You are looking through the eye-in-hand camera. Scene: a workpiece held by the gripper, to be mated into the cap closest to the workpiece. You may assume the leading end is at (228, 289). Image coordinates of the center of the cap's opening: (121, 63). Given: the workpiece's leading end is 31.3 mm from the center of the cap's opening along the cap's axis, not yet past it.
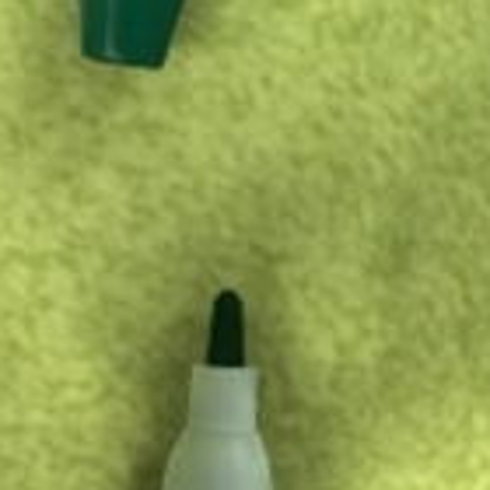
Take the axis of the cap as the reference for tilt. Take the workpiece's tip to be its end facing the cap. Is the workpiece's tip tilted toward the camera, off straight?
No.
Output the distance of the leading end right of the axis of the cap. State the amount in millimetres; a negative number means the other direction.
20.5
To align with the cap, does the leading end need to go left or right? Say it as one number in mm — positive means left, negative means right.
20.5
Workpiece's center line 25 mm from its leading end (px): (220, 451)
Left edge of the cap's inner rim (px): (84, 58)
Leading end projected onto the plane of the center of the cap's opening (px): (259, 86)
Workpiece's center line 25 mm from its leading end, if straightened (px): (200, 443)
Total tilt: 13°
